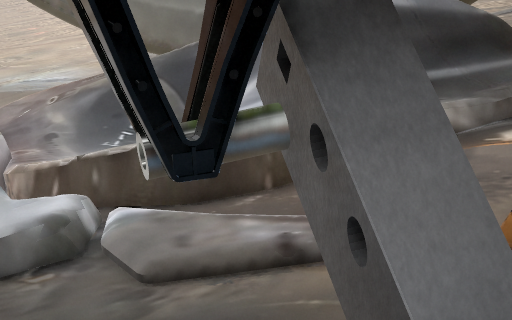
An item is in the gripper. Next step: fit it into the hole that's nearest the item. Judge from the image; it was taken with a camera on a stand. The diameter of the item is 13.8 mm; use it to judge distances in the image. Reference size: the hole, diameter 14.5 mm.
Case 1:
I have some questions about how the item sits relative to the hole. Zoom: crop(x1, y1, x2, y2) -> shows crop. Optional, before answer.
crop(90, 0, 370, 280)
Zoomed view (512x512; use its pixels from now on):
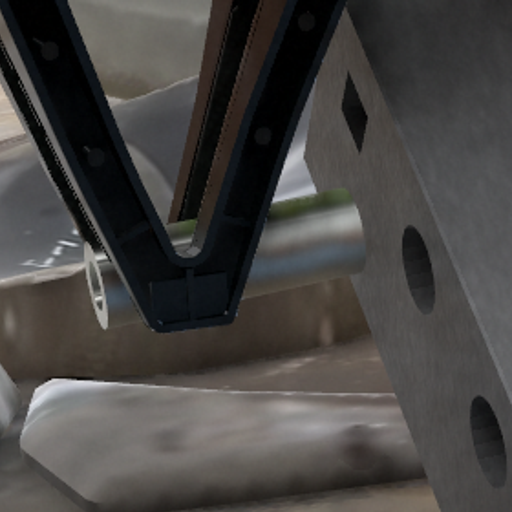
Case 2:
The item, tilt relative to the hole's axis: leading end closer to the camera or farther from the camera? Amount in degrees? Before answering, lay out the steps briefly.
If it were straight, the item would be seen about 74° from end-on
It's seen about 74° from end-on
Its back end leans 74 - 74 = 0°
So: 0°
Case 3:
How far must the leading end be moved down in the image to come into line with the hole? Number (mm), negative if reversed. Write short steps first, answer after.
Leading end at (350, 230), hole at (418, 270)
Gap along the axis ≈ 8.1 mm
Pushed straight in, it lands at (398, 220)
Its miss has a component of 52.6 px up in the image
Scale that way ≈ 6.28 px/mm
Offset = 52.6 / 6.28 = 8.4 mm
So: 8.4
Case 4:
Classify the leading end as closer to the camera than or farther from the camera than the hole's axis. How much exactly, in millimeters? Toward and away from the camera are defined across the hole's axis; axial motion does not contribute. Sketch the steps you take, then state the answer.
Leading end at (350, 230), hole at (418, 270)
Gap along the axis ≈ 8.1 mm
Pushed straight in, it lands at (398, 220)
Its miss has a component of 9.1 px farther from the camera
Scale that way ≈ 1.87 px/mm
Offset = 9.1 / 1.87 = 4.9 mm
So: Farther, 4.9 mm
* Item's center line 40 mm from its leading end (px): (108, 283)
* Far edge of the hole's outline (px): (404, 272)
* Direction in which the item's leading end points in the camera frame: [0.95, -0.21, 0.24]
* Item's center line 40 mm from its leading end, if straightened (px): (107, 279)
